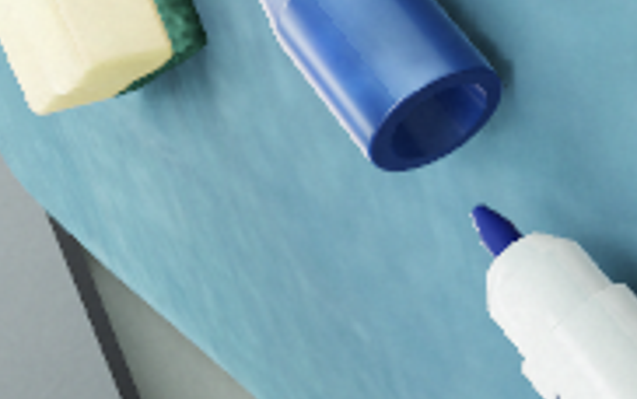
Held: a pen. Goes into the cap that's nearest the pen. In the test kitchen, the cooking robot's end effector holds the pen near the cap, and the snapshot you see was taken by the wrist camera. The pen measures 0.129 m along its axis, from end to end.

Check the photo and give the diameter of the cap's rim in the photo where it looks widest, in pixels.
110
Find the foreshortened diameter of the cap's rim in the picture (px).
51
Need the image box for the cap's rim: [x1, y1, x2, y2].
[390, 84, 486, 159]
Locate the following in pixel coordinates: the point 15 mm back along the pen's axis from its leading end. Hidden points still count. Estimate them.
[549, 295]
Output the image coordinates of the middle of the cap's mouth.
[440, 122]
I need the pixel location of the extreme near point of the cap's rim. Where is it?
[423, 100]
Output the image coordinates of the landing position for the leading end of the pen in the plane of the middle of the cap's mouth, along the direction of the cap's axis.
[424, 142]
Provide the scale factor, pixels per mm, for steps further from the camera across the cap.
3.7
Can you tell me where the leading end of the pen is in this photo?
[477, 209]
